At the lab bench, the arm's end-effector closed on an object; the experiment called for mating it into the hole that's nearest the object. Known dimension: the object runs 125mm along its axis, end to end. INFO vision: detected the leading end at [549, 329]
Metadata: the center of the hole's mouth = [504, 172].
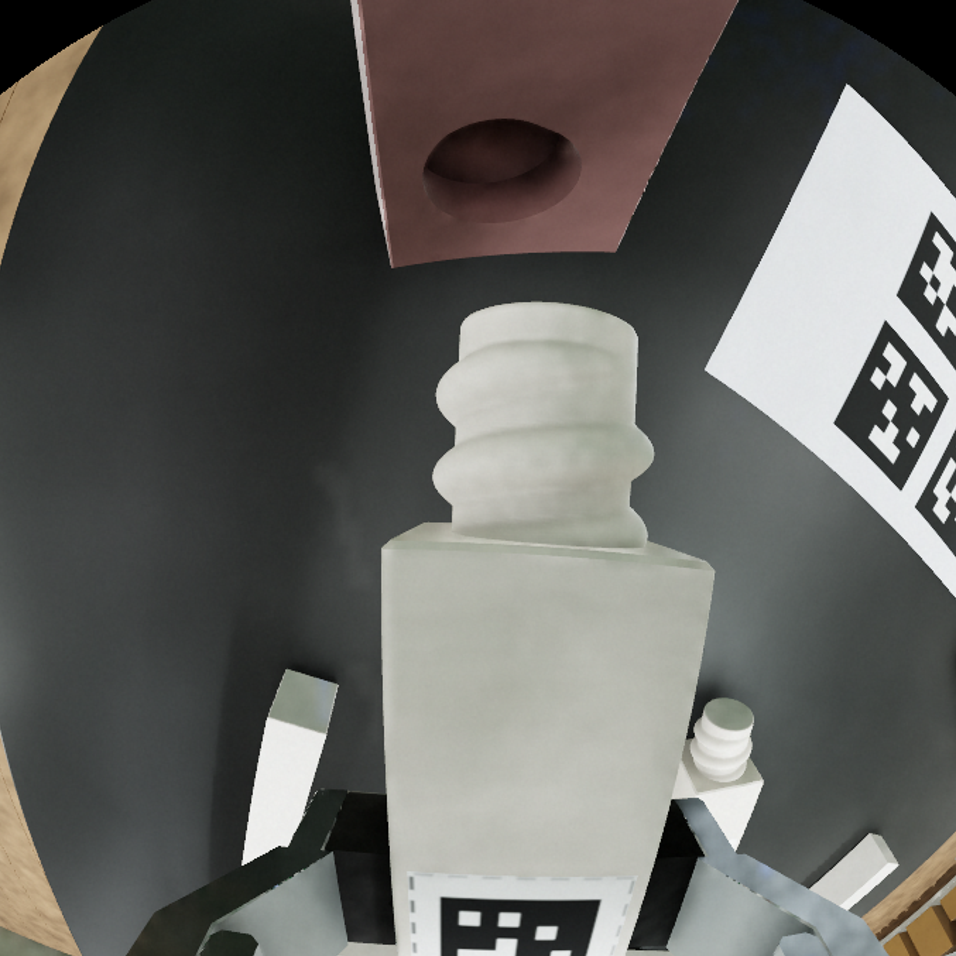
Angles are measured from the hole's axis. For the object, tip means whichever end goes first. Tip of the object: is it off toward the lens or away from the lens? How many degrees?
Toward the lens, 12°
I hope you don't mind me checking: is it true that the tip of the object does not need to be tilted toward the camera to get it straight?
Yes
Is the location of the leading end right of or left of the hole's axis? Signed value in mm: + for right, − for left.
-1.4
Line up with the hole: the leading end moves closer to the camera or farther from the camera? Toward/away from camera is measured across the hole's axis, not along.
farther
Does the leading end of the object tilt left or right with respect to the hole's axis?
right
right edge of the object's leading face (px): [637, 335]
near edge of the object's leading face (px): [531, 299]
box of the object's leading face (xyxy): [460, 299, 637, 352]
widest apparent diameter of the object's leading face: 177 px
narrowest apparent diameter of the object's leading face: 52 px
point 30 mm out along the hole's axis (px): [551, 301]
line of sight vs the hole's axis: 41 deg
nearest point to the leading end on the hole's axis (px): [569, 358]
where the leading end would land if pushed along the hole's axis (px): [481, 140]
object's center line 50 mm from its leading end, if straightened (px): [641, 757]
